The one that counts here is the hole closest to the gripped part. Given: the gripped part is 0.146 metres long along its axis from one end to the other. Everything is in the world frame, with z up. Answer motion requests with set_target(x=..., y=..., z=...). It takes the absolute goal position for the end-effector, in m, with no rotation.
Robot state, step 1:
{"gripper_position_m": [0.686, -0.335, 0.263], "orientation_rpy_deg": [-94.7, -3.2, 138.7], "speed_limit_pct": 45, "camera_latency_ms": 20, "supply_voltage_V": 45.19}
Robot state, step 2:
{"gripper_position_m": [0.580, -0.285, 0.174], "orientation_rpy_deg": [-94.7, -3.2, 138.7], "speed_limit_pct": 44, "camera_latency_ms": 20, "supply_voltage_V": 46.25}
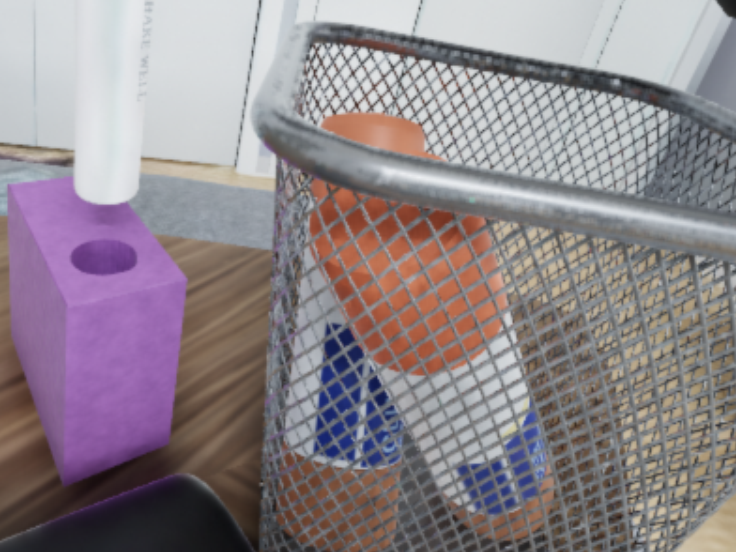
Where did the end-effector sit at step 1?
[0.686, -0.335, 0.263]
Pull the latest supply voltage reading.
46.25 V
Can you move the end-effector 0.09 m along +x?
set_target(x=0.670, y=-0.285, z=0.174)
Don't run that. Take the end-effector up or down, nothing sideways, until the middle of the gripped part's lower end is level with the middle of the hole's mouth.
set_target(x=0.580, y=-0.285, z=0.157)
